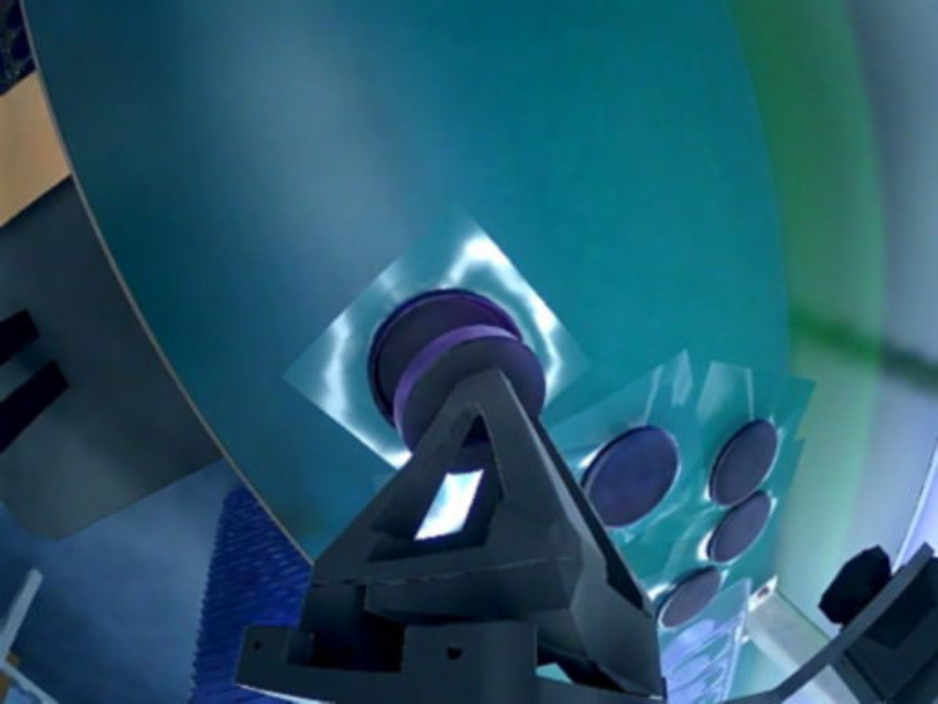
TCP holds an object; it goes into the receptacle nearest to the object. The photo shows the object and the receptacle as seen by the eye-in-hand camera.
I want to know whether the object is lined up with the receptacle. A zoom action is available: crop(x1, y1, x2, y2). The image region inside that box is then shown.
crop(270, 220, 590, 540)
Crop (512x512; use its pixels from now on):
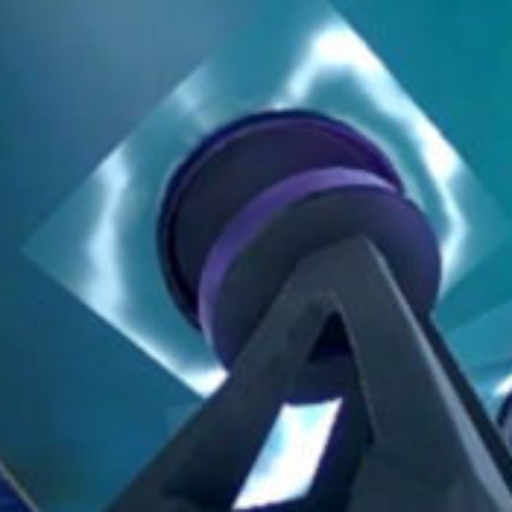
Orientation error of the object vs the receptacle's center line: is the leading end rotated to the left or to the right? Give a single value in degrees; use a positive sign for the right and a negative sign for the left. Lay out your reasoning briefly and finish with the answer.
Leading end at [313, 279]
10 mm back along its center line: [332, 300]
If it were straight, that would be at [326, 297]
The difference has a component of 6.4 px to the right
At about 4.48 px/mm, that's 6.4 / 4.48 = 1.4 mm
Its rear end leans asin(1.4 / 10) = 8° that way, so its leading end points to the left
So: -8
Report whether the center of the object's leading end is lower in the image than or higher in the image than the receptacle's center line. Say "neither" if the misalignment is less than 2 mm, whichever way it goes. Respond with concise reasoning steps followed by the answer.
Leading end at [313, 279], receptacle at [290, 245]
Gap along the axis ≈ 11.3 mm
Pushed straight in, it lands at [300, 260]
Its miss has a component of 16.1 px toward the bottom of the picture
Scale that way ≈ 3.88 px/mm
Offset = 16.1 / 3.88 = 4.1 mm
So: Lower
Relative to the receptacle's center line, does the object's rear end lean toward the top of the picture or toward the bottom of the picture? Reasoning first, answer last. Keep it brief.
Leading end at [313, 279]
10 mm back along its center line: [332, 300]
If it were straight, that would be at [326, 297]
The difference has a component of 4.0 px toward the bottom of the picture
At about 4.16 px/mm, that's 4.0 / 4.16 = 1.0 mm
Its rear end leans asin(1.0 / 10) = 6° that way, so its leading end points toward the top of the picture
So: Down
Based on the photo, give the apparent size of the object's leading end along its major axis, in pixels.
238 px
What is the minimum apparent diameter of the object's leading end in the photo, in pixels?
186 px
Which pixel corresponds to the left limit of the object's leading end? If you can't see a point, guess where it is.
[197, 302]
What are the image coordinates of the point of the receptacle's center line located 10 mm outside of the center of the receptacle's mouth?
[301, 261]
